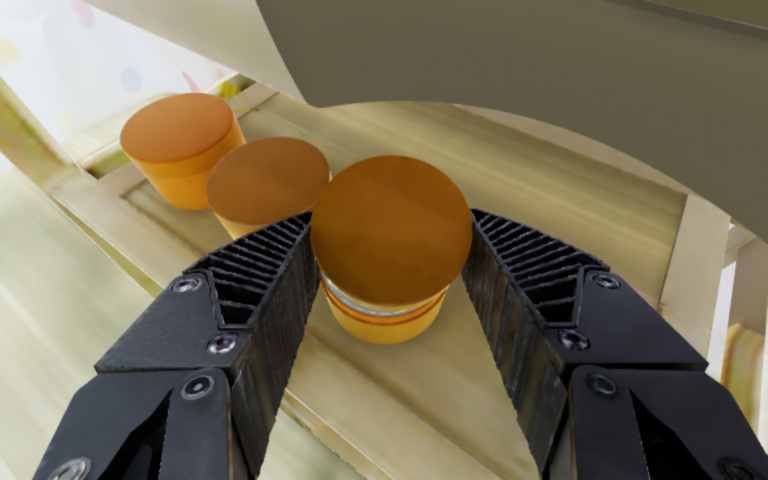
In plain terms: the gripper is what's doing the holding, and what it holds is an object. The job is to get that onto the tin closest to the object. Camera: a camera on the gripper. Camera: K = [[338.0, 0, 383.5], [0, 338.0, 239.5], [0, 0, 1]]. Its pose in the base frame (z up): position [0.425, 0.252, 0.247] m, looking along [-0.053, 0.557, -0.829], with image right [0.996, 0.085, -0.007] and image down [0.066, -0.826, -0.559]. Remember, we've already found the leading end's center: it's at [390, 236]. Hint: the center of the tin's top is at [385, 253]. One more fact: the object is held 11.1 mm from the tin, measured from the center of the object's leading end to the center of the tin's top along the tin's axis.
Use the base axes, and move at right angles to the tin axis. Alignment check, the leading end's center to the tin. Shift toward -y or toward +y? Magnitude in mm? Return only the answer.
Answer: 0 mm
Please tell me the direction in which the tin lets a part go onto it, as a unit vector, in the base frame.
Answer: [0.00, 0.00, -1.00]
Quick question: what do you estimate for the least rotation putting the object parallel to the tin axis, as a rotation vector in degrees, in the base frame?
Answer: [-15, -1, 0]
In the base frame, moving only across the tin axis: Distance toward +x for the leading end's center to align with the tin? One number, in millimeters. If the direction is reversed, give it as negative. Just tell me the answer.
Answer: -2
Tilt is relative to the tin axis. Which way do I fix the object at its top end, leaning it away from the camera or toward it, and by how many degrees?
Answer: Away from the camera, 15°
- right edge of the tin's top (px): [452, 253]
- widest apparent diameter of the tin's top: 134 px
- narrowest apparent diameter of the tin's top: 113 px
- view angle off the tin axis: 32°
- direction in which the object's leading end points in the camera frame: [0.02, 0.33, 0.94]
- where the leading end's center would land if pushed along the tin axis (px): [390, 253]
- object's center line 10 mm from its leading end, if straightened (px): [391, 218]
